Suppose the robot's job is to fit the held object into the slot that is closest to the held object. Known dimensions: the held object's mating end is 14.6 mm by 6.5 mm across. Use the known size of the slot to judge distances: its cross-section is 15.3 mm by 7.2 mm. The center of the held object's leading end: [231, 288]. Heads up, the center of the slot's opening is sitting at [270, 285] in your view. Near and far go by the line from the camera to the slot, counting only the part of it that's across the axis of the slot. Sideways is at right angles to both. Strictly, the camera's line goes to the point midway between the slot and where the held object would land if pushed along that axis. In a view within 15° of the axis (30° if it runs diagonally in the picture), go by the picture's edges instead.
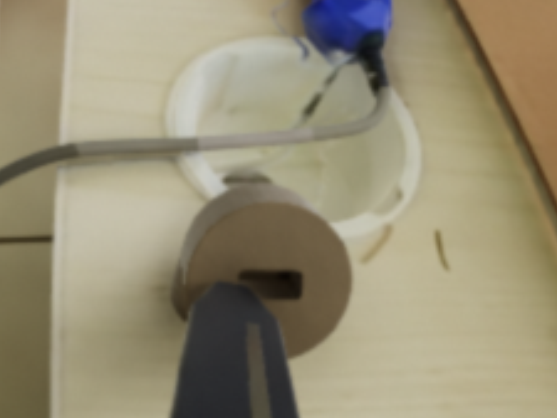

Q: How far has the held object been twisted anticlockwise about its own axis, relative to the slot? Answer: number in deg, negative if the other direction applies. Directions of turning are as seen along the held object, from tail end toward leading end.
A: -10

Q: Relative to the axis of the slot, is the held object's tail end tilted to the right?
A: No

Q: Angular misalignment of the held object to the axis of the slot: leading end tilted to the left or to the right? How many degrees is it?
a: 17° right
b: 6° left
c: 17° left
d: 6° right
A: d

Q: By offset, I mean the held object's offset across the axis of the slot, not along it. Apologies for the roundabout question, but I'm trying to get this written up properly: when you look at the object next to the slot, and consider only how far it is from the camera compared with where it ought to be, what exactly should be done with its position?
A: Move it farther from the camera

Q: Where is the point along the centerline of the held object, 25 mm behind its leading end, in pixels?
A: [232, 328]

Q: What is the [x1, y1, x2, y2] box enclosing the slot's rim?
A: [237, 270, 303, 300]

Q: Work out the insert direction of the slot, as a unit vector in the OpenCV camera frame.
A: [-0.11, -0.28, 0.95]

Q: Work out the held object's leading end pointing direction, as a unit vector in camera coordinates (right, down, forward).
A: [-0.02, -0.30, 0.95]

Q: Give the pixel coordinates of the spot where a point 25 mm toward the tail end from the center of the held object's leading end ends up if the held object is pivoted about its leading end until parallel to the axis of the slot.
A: [243, 324]

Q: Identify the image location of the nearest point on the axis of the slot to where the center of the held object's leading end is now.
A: [271, 288]

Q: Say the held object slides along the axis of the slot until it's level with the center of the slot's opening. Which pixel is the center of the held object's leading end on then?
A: [231, 285]
